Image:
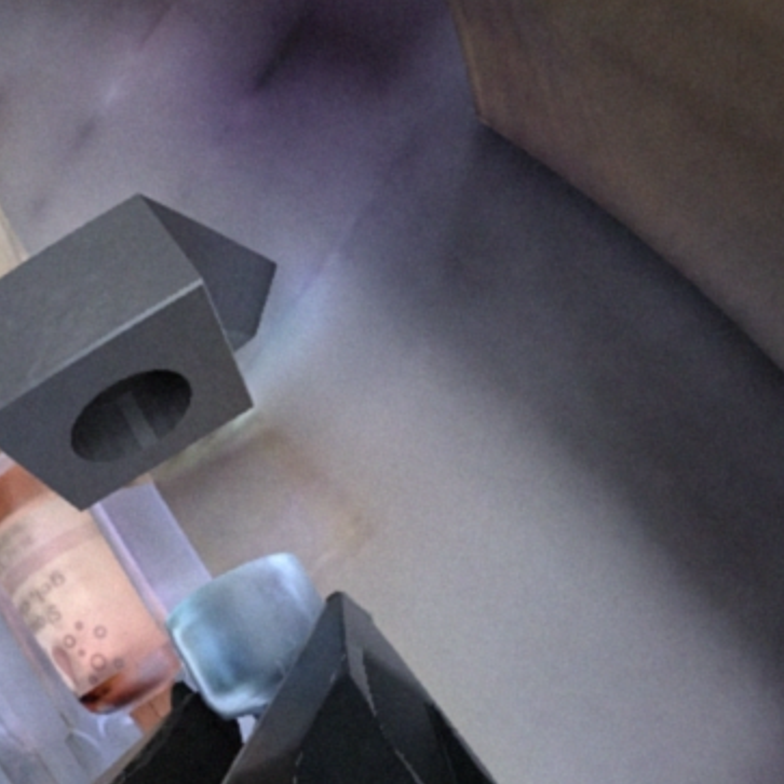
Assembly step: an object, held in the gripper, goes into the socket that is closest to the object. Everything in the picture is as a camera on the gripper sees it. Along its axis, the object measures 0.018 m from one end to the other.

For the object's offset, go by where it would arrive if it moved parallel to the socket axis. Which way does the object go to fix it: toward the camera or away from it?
Away from the camera, 4.7 mm.

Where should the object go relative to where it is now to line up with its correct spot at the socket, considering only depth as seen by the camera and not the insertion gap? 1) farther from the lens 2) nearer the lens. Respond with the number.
1

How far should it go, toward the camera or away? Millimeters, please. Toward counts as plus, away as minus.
-4.7 mm
